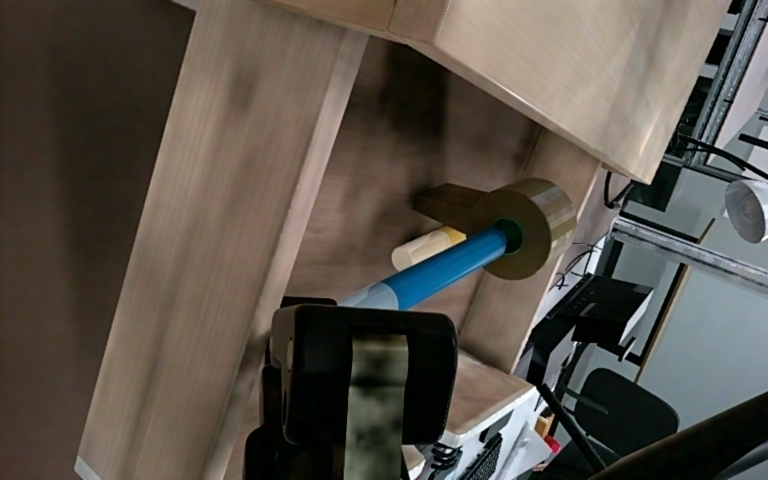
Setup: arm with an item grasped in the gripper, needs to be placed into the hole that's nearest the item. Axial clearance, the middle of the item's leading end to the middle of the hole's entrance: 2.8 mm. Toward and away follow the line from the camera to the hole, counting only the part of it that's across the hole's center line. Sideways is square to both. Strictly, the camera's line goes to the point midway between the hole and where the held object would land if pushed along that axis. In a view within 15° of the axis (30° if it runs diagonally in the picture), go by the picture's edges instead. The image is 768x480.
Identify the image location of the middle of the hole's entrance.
(506, 235)
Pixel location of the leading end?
(495, 240)
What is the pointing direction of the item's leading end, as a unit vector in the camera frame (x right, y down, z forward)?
[0.61, -0.25, 0.75]
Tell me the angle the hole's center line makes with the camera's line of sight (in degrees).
29 degrees
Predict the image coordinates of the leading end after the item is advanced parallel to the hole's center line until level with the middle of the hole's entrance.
(498, 239)
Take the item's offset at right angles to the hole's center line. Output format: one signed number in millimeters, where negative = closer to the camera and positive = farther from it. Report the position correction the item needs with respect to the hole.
-5
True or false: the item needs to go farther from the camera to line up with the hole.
False
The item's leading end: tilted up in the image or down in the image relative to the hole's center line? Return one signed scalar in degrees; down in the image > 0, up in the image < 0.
1
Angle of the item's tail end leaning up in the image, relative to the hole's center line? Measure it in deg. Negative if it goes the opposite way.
1
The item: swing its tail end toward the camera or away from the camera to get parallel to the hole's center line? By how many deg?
Toward, 1 degree
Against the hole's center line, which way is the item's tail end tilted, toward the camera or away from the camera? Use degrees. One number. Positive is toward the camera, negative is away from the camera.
-1
